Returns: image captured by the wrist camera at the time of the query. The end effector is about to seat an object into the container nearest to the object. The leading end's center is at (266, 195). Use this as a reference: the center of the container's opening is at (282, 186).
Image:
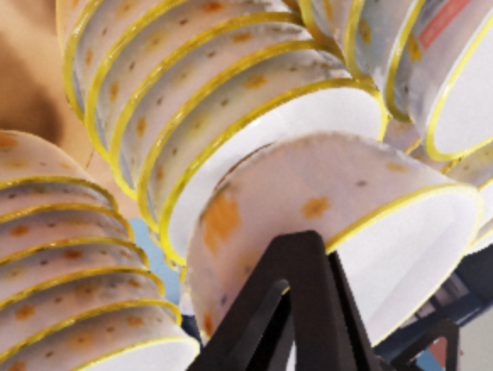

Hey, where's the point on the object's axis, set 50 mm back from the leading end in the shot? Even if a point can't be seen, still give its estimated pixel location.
(334, 280)

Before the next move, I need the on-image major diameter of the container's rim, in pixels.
250 px

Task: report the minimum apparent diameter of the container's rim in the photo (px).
112 px

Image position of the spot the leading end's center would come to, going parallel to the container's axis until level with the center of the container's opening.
(258, 184)

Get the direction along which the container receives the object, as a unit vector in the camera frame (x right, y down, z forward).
[-0.54, -0.78, 0.30]

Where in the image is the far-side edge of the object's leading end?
(288, 223)

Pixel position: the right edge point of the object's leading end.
(322, 151)

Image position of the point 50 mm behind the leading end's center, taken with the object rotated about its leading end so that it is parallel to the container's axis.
(331, 289)

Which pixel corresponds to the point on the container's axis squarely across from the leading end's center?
(289, 196)

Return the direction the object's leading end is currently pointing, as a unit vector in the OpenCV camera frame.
[-0.56, -0.71, 0.43]

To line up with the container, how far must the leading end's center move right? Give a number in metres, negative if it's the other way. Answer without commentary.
0.0079

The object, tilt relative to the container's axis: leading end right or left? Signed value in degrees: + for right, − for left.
-3.5

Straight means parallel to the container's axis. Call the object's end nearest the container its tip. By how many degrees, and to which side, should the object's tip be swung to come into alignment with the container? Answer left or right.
3.5 degrees, right

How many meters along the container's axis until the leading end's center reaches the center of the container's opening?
0.0064 m

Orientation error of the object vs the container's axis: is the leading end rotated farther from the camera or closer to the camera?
farther

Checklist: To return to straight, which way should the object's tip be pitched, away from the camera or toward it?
The tip should be pitched 8.1° toward the camera.

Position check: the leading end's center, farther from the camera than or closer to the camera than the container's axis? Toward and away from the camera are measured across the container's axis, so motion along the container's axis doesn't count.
closer

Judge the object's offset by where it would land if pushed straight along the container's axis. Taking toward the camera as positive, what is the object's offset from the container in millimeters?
15.0 mm
